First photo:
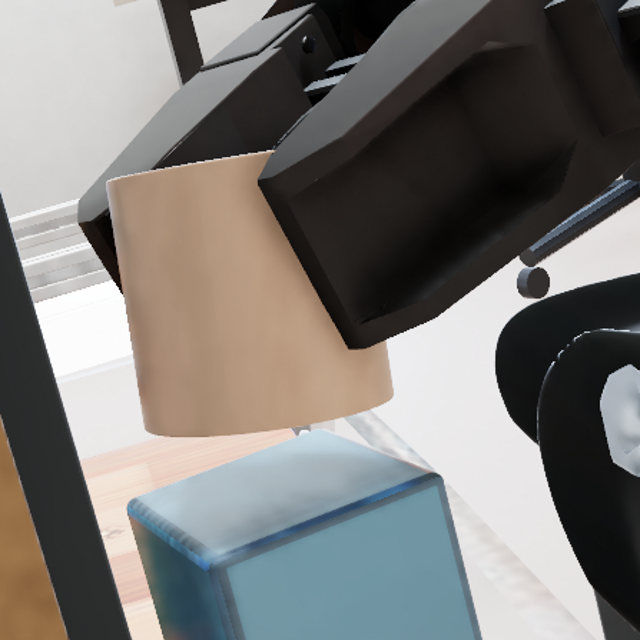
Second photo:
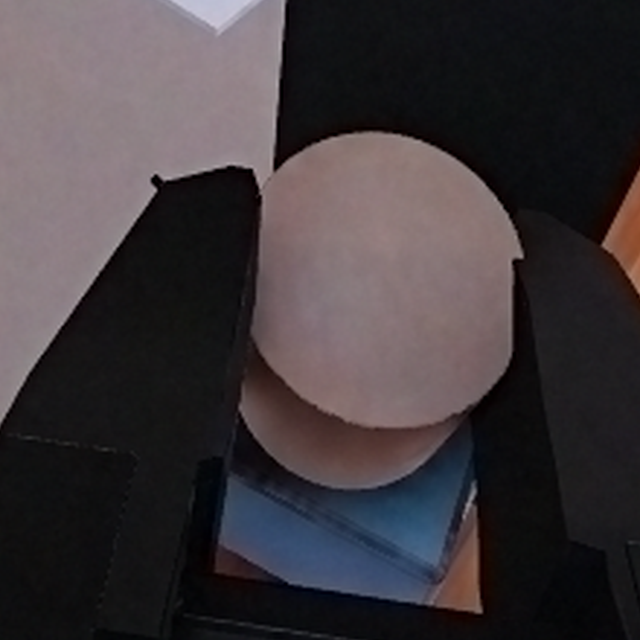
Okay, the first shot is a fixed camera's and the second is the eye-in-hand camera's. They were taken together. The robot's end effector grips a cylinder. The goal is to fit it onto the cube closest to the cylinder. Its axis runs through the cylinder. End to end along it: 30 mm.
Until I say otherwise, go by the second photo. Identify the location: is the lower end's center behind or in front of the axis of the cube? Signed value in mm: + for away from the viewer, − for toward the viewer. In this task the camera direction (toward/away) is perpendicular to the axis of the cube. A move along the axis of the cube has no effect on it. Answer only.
0
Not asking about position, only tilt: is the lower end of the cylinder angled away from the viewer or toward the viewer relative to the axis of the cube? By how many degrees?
9° away
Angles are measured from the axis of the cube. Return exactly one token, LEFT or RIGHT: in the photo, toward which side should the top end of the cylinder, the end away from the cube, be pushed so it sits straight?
LEFT
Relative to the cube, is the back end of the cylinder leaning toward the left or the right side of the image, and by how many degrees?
Toward the right side, 4 degrees
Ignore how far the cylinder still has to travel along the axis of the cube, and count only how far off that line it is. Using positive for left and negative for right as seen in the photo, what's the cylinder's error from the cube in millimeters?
+4 mm
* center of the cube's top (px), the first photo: (273, 485)
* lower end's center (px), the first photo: (267, 411)
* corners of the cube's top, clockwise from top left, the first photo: (120, 499), (323, 423), (446, 469), (210, 563)
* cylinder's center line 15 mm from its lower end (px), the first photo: (248, 285)
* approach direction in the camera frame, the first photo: [0.27, 0.95, 0.17]
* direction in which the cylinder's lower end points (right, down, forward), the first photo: [0.16, 0.99, 0.05]
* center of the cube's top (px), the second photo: (369, 402)
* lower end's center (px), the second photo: (347, 352)
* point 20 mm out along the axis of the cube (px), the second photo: (389, 327)
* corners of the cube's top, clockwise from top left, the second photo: (311, 258), (513, 351), (444, 588), (209, 460)
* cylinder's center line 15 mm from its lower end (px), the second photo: (363, 313)
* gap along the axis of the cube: 10 mm
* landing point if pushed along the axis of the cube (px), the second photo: (339, 389)
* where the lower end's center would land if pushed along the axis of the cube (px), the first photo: (289, 492)
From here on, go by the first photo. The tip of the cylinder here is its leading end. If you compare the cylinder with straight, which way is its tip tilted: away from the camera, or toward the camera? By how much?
Toward the camera, 8 degrees
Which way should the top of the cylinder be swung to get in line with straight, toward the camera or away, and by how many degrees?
Toward the camera, 8°
